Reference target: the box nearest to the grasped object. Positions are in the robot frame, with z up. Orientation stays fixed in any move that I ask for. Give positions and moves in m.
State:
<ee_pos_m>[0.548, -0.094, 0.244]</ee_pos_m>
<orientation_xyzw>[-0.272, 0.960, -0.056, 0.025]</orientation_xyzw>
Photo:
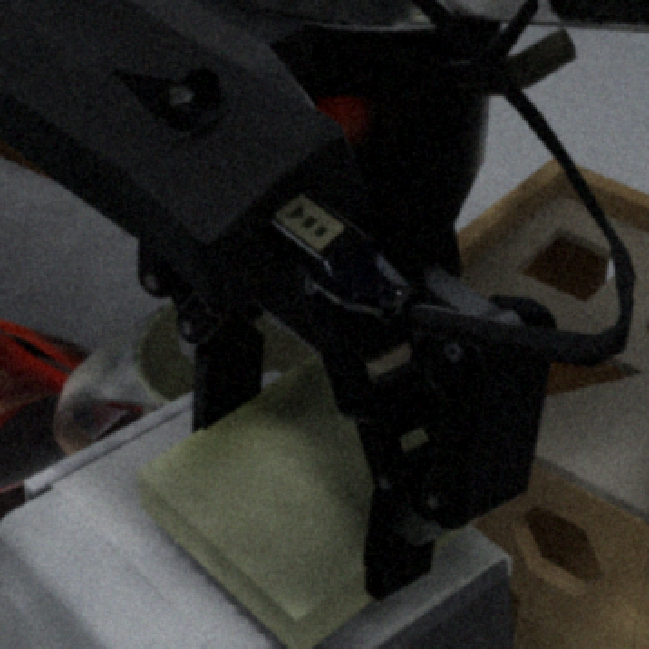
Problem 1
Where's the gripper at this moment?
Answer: [0.548, -0.094, 0.244]
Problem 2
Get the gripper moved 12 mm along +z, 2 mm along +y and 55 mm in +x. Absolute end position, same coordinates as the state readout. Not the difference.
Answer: [0.603, -0.092, 0.256]
